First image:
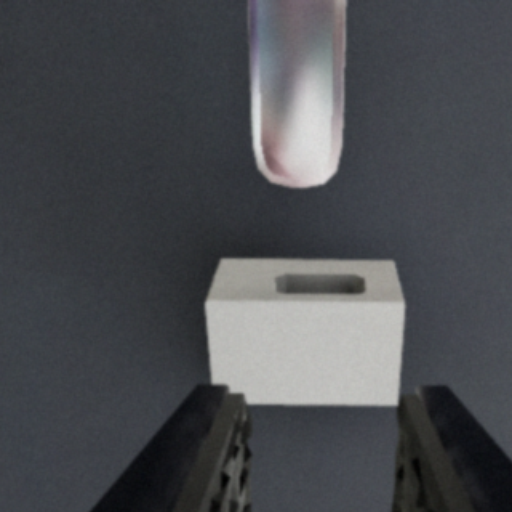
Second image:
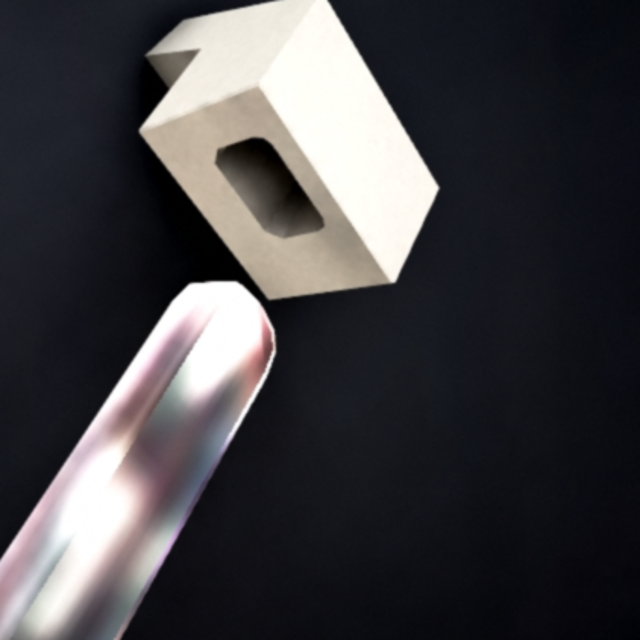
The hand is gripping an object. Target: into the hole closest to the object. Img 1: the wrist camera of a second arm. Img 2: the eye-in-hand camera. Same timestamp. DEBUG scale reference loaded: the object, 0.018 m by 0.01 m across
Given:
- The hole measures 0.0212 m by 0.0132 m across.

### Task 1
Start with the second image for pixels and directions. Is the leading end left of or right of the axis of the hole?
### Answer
right
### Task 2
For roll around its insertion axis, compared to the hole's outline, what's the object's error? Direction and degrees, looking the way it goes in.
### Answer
Clockwise 2.8°
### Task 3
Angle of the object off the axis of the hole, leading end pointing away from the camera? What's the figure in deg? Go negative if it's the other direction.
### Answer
-0.7
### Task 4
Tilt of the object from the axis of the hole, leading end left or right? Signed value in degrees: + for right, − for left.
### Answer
0.9
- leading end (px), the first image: (298, 184)
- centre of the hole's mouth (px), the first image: (319, 283)
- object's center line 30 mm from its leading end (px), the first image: (297, 18)
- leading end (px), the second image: (241, 302)
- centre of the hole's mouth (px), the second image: (268, 190)
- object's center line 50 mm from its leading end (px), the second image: (73, 578)
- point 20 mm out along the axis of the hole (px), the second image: (217, 272)
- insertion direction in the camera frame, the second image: [0.48, -0.73, 0.48]
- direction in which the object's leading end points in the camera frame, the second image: [0.50, -0.73, 0.47]
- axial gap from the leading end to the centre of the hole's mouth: 22.8 mm
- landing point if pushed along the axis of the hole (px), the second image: (297, 207)
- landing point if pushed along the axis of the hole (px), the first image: (299, 288)
